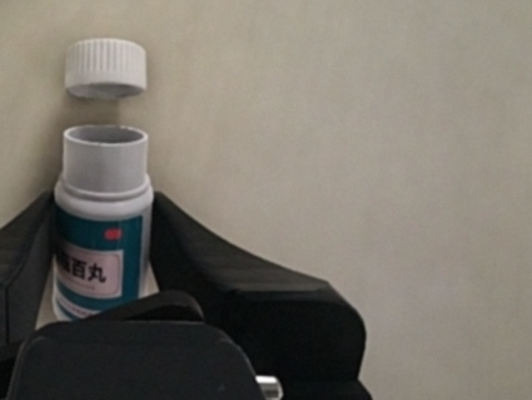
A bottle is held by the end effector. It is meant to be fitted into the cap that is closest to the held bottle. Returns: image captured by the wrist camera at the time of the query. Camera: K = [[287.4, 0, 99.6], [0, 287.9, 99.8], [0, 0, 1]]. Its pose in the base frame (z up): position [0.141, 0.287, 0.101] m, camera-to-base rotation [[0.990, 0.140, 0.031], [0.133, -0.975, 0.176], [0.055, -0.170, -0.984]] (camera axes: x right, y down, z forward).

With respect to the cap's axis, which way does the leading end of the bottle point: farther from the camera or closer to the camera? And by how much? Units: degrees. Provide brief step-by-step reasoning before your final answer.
If it were straight, the bottle would be seen about 87° from end-on
It's seen about 103° from end-on
Its tail end leans 103 - 87 = 16° farther from the camera, so its leading end points closer to the camera
So: closer, 16 degrees
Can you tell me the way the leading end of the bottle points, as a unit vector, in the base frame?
[-0.11, 0.95, 0.29]
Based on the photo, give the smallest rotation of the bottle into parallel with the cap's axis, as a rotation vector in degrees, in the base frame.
[-16, -2, 0]
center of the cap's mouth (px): (105, 91)
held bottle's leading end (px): (105, 133)
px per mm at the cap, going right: 2.3
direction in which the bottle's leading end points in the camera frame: [0.03, -0.99, -0.12]
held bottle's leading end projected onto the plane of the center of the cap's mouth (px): (106, 81)
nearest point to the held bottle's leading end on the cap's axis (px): (104, 136)
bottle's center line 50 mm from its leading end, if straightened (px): (103, 283)
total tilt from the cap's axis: 17 degrees
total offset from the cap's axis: 18.6 mm
